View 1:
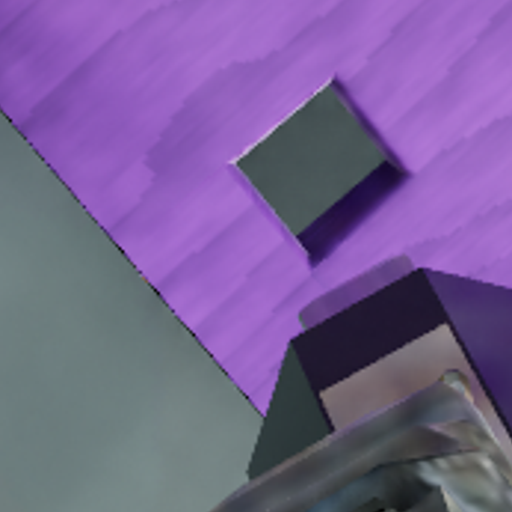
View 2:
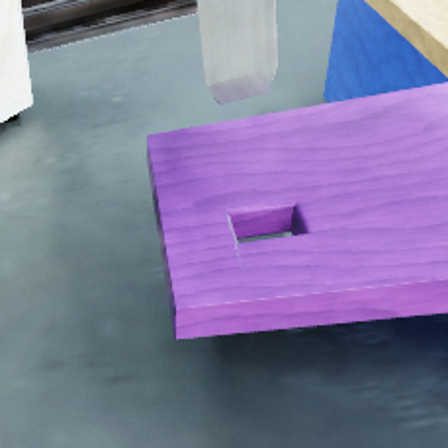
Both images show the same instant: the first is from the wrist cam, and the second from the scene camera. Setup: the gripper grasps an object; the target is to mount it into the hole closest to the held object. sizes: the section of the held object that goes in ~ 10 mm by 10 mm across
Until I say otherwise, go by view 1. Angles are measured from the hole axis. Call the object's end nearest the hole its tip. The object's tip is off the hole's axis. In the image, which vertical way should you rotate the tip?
Down
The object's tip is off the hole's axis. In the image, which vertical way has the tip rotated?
Up
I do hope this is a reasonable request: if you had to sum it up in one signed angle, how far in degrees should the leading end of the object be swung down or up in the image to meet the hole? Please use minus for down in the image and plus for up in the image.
-4°
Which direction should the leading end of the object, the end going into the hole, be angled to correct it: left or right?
left
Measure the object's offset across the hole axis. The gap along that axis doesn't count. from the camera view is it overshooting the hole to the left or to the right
to the left
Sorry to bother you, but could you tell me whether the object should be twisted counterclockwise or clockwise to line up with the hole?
Counterclockwise
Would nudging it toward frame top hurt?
No
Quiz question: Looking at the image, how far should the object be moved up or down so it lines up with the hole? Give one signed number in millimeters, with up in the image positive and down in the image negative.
+4.8 mm
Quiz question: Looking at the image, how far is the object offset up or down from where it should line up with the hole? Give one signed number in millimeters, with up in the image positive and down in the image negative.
-4.8 mm
